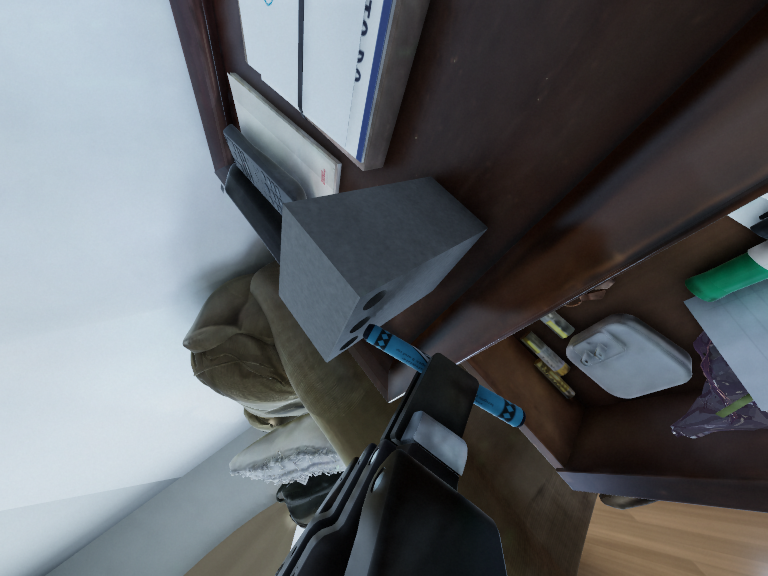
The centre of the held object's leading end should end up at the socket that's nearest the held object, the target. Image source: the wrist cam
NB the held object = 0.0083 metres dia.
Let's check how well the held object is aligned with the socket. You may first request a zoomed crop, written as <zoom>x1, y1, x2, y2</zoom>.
<zoom>340, 300, 440, 400</zoom>
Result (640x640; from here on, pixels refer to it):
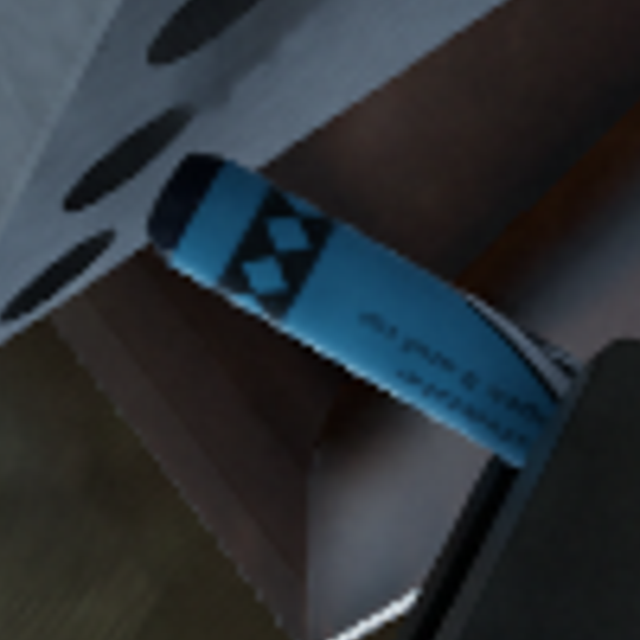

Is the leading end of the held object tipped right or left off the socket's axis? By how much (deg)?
left, 21.4°

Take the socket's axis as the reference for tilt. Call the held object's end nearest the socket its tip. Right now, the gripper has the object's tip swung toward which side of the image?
Left

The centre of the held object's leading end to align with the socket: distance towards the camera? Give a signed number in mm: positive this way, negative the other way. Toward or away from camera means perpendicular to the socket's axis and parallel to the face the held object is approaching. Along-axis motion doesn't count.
+2.3

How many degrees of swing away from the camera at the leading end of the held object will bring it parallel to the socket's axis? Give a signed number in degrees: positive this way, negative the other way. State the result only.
+7.8

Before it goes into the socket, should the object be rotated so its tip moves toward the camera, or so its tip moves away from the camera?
It should be rotated so its tip moves away from the camera.
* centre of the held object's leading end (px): (160, 188)
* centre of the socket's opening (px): (130, 158)
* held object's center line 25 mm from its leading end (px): (476, 370)
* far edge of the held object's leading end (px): (160, 192)
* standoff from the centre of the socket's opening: 2.5 mm
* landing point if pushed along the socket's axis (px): (138, 160)
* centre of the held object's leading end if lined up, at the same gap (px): (152, 186)
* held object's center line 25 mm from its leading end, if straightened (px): (394, 484)
